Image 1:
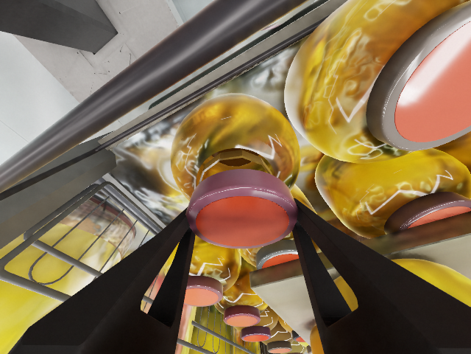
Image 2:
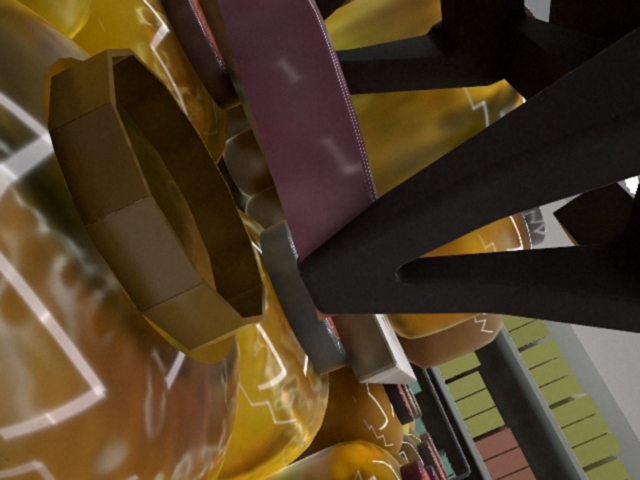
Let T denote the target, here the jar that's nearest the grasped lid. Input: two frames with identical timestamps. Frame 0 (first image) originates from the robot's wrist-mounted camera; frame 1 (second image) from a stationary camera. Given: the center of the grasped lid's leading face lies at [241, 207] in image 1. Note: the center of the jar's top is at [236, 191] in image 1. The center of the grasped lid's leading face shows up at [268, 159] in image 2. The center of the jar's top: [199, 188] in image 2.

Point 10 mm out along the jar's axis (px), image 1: [237, 199]
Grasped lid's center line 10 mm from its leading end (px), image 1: [241, 219]
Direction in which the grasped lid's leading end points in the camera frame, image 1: [0.00, -0.66, 0.75]
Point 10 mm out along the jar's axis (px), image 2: [242, 167]
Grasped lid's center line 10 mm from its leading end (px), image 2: [312, 146]
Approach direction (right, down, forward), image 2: [-0.91, 0.42, 0.06]
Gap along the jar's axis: 15.2 mm
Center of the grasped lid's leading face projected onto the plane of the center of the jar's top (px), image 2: [205, 190]
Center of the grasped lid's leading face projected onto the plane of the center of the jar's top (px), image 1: [240, 194]

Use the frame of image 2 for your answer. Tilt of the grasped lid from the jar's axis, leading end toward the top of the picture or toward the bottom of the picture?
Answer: Up

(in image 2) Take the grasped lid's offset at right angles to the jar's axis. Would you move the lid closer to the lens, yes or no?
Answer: Yes

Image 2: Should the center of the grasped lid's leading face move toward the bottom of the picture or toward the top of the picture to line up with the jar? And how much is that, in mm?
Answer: 0.9 mm up

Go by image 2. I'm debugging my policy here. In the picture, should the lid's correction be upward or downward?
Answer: Upward

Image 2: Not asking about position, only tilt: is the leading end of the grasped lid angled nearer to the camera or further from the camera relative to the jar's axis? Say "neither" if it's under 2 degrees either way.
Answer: Nearer

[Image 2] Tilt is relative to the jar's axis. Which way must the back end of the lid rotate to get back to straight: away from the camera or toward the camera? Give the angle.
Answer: Toward the camera, 5°

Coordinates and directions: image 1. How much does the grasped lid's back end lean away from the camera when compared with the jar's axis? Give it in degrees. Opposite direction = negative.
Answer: 10

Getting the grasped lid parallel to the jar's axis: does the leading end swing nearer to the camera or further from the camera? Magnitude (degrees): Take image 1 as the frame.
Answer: 10 degrees further

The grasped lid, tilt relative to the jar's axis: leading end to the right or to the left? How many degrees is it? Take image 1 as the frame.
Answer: 1 degree right
